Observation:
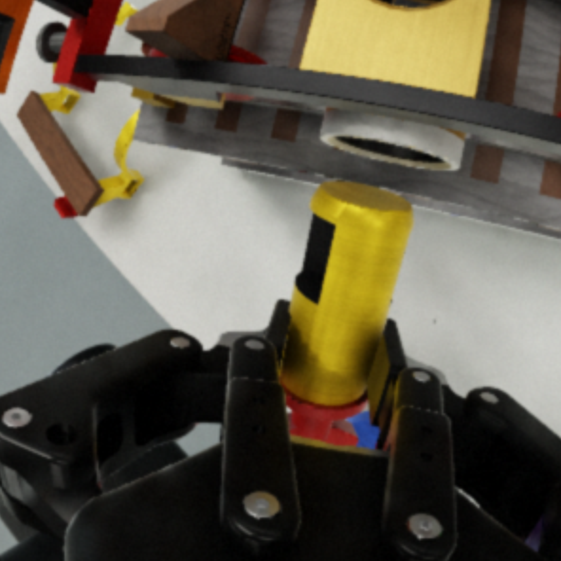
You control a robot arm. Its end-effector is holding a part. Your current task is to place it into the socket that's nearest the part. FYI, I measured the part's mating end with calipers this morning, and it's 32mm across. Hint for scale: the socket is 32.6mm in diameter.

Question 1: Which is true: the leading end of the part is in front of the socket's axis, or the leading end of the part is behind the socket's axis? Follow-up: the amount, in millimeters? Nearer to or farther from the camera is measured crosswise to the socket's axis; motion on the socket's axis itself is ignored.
Unclear from this view: probably between 3.0 mm behind and 21.0 mm behind. I'd look again from closer, or from another side.
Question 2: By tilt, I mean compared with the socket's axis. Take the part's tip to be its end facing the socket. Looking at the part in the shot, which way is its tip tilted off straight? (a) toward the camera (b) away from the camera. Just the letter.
a
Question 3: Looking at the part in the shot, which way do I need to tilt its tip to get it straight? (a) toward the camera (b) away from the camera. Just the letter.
b
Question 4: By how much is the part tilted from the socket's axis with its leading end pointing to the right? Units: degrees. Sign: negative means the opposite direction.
1.1
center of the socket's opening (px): (389, 152)
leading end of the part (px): (366, 195)
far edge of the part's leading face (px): (369, 185)
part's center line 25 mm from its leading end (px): (348, 270)
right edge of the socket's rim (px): (448, 166)
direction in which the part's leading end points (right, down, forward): [0.21, -0.92, -0.32]
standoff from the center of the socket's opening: 13.3 mm
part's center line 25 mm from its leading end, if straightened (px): (348, 276)
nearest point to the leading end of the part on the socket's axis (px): (379, 197)
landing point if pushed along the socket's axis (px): (375, 151)
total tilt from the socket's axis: 14.9°
